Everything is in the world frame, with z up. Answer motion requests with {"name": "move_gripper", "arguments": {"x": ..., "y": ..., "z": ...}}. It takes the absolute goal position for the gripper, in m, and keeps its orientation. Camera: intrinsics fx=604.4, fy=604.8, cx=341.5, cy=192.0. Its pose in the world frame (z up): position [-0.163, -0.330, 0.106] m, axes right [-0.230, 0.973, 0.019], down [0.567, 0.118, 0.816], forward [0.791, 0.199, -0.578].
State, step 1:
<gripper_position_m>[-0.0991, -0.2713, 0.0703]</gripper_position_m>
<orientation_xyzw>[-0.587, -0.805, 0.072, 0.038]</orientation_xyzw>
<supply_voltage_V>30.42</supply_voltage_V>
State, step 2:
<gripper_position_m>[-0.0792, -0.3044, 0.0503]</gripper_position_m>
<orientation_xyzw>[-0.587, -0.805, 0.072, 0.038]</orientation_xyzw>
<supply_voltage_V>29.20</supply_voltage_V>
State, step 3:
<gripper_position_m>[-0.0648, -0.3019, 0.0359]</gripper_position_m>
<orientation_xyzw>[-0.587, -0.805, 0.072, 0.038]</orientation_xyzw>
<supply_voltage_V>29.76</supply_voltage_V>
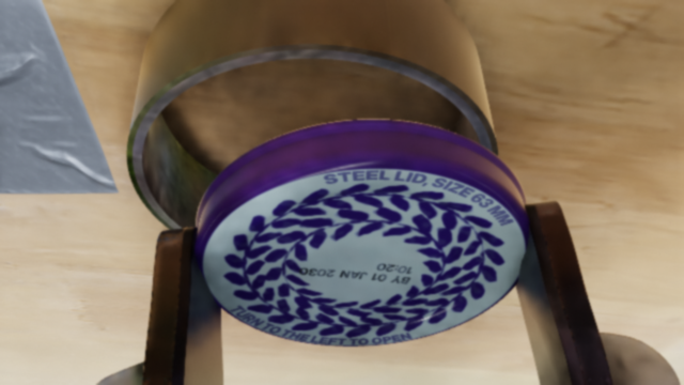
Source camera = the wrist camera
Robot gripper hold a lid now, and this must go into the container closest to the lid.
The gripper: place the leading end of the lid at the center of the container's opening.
{"name": "move_gripper", "arguments": {"x": -0.0570, "y": -0.3101, "z": 0.0186}}
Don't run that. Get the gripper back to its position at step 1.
{"name": "move_gripper", "arguments": {"x": -0.0991, "y": -0.2713, "z": 0.0703}}
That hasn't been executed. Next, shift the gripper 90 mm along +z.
{"name": "move_gripper", "arguments": {"x": -0.0648, "y": -0.3019, "z": 0.1259}}
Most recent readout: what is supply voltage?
29.76 V
